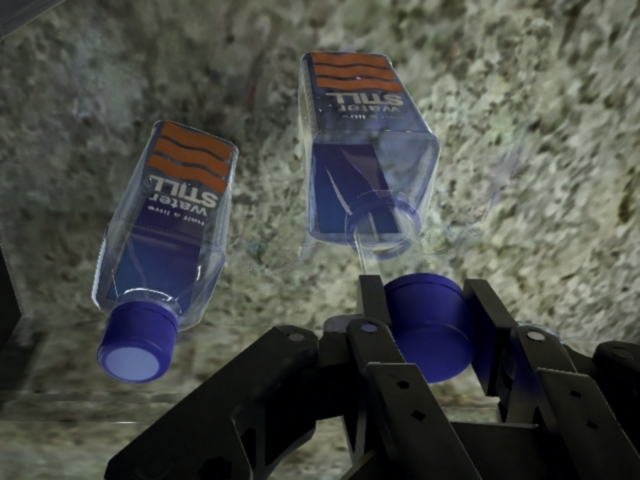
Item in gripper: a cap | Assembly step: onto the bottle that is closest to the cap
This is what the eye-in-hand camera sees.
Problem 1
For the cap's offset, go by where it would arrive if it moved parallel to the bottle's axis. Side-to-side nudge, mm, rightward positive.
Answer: -4.1 mm

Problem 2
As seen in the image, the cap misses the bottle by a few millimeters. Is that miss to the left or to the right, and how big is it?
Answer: To the right, 4.1 mm

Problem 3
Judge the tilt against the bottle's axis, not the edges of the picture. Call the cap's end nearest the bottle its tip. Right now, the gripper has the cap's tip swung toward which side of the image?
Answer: Right
